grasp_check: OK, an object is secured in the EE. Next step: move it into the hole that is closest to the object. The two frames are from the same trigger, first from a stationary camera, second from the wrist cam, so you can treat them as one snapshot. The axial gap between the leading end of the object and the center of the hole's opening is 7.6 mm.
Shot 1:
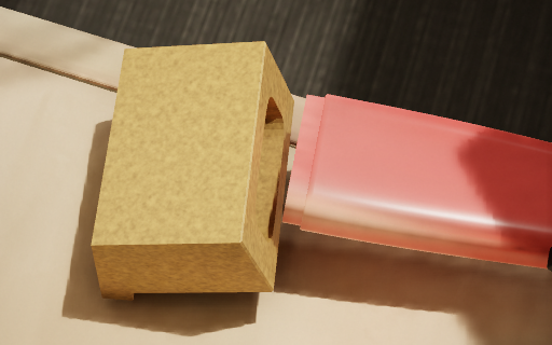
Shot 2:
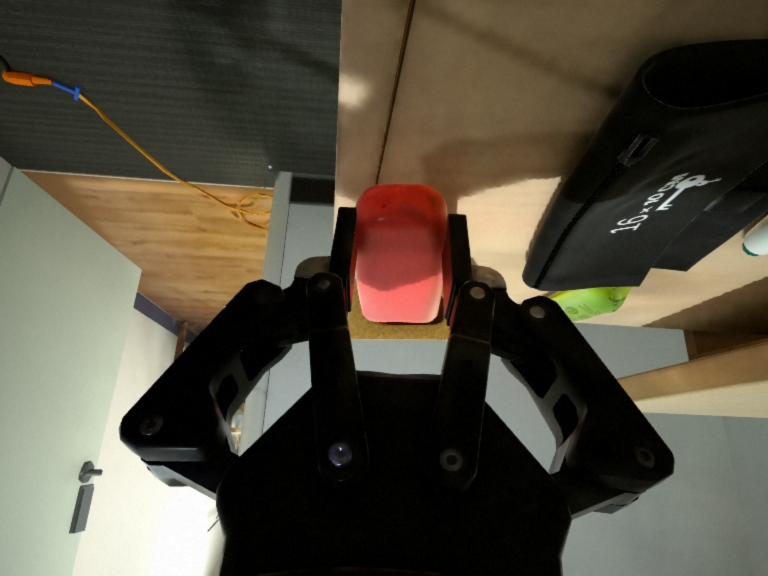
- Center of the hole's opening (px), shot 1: x=270, y=169
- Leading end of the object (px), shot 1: x=293, y=157
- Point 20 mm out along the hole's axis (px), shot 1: x=330, y=167
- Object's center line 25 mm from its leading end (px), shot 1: x=370, y=172
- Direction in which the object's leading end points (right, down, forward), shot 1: [-0.98, -0.19, 0.00]
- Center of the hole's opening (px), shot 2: x=407, y=308
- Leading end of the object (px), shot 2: x=400, y=308
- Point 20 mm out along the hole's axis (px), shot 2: x=405, y=307
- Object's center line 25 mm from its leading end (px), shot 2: x=400, y=292
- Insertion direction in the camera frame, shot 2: [0.11, 0.06, 0.99]
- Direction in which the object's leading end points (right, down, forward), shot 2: [0.03, 0.39, 0.92]
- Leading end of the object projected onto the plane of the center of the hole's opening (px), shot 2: x=401, y=308
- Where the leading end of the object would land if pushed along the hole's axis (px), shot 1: x=271, y=158
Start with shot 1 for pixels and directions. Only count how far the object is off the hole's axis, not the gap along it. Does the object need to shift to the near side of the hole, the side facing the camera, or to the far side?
near
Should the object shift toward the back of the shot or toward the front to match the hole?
Toward the front
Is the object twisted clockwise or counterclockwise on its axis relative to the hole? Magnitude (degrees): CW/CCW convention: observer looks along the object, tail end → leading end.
0 deg
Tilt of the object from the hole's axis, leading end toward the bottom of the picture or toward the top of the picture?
Up
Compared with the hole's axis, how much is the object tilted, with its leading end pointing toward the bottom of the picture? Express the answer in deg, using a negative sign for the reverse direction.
-13
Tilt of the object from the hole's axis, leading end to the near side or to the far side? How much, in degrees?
Near side, 16 deg
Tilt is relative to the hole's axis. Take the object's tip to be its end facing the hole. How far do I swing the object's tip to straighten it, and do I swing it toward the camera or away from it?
16°, away from the camera
